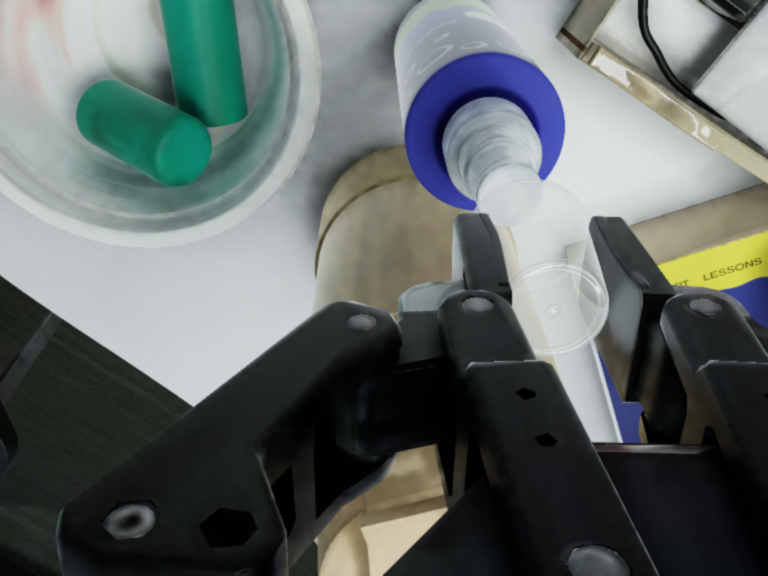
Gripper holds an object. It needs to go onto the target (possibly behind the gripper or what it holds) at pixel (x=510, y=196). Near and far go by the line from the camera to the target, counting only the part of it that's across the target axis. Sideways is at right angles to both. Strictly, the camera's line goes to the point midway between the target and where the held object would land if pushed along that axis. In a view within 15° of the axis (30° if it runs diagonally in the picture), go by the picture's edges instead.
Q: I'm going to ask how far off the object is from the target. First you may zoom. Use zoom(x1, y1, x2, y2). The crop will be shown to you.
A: zoom(420, 110, 660, 350)
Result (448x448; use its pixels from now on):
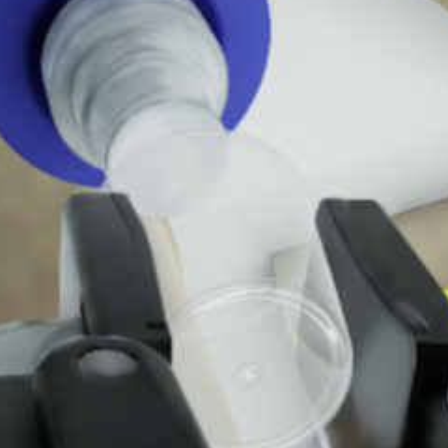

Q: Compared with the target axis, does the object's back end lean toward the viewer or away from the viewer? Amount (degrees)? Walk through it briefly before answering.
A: If it were straight, the object would be seen about 26° from end-on
It's seen about 27° from end-on
Its back end leans 27 - 26 = 1° away from the viewer, so its leading end points toward the viewer
Answer: 1 degree away

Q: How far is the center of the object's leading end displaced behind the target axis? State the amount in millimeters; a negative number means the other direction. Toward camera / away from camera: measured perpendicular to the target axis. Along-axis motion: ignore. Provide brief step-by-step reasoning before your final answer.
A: Leading end at (199, 236), target at (168, 161)
Gap along the axis ≈ 30.4 mm
Pushed straight on, it lands at (162, 145)
Its miss has a component of 16.6 px toward the viewer
Scale that way ≈ 6.71 px/mm
Offset = 16.6 / 6.71 = 2.5 mm
Answer: -2.5

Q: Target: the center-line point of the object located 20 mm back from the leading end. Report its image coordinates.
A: (227, 314)

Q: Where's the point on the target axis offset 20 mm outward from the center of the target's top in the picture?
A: (191, 218)

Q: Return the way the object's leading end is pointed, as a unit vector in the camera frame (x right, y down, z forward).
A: [0.00, -0.48, 0.88]
